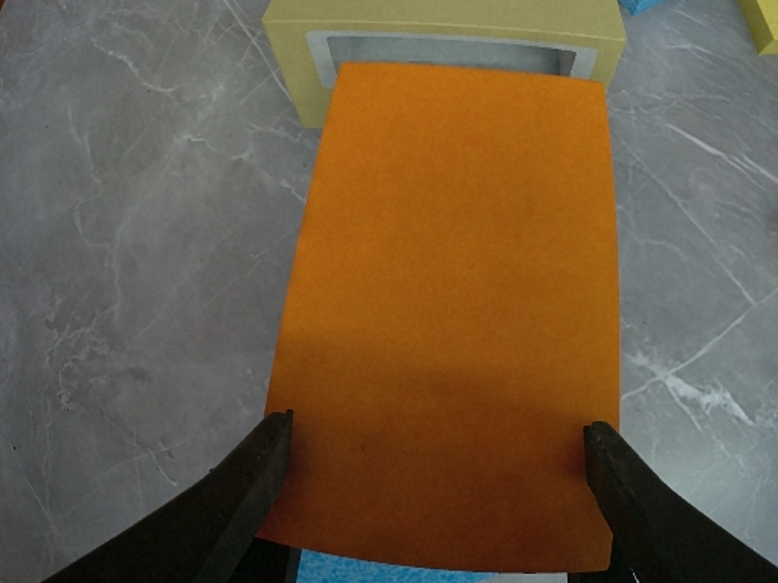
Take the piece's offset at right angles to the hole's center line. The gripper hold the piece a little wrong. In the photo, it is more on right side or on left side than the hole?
Right side
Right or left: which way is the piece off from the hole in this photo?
It's off to the right.
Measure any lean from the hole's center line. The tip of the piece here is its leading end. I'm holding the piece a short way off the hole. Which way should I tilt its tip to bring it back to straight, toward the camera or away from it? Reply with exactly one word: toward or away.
away
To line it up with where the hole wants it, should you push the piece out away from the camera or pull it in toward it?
Push out
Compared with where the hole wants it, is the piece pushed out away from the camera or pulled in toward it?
Pulled in
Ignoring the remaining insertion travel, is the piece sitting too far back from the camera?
No.
